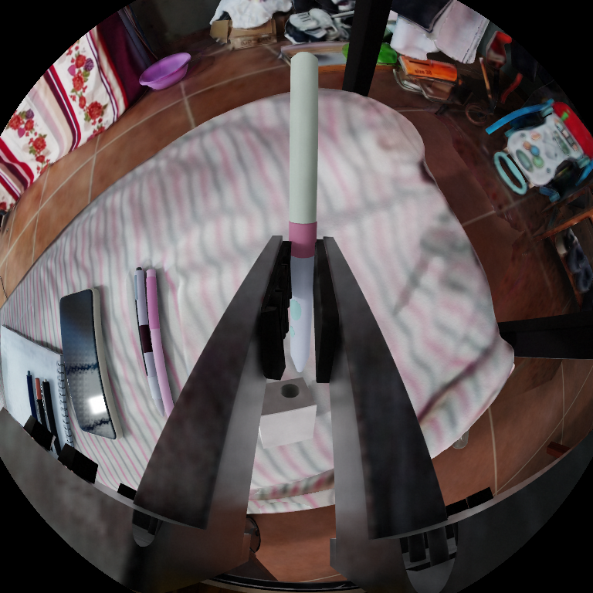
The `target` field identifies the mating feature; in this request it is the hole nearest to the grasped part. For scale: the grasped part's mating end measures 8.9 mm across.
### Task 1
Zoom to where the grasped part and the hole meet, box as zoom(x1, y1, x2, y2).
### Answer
zoom(250, 300, 390, 440)
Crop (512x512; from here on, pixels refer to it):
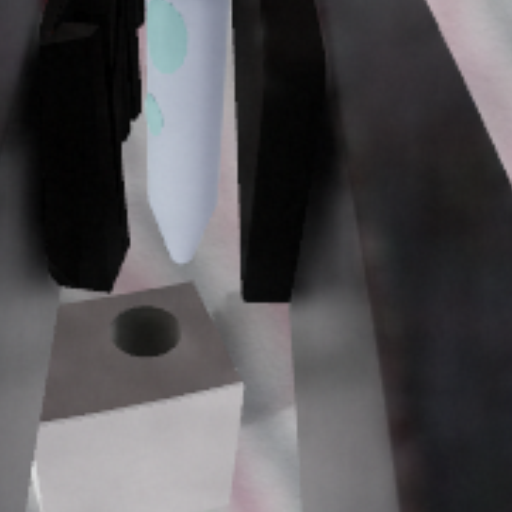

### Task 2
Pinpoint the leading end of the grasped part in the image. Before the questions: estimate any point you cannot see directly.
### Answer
(181, 255)

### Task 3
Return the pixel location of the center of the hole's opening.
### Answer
(145, 330)

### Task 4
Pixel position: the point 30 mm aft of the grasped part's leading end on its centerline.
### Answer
(185, 89)

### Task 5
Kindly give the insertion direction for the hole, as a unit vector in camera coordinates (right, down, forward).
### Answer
[-0.02, 0.92, 0.39]

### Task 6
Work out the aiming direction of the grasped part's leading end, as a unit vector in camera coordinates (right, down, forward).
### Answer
[-0.01, 0.85, 0.53]

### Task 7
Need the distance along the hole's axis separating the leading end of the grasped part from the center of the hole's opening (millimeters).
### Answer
21.9 mm

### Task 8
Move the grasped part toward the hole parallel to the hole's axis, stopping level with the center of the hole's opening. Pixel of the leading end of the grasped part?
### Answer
(177, 359)

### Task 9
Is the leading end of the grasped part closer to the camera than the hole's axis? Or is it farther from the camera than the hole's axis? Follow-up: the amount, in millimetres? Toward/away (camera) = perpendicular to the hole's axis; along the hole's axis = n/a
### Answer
closer, 6.1 mm

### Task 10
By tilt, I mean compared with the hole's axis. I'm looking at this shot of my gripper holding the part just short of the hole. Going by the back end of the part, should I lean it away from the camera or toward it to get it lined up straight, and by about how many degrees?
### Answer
Away from the camera, 9°

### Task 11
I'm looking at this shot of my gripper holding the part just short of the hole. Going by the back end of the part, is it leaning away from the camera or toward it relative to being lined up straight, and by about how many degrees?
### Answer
Toward the camera, 9°

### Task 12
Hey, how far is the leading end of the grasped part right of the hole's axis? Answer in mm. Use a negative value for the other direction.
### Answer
5.1
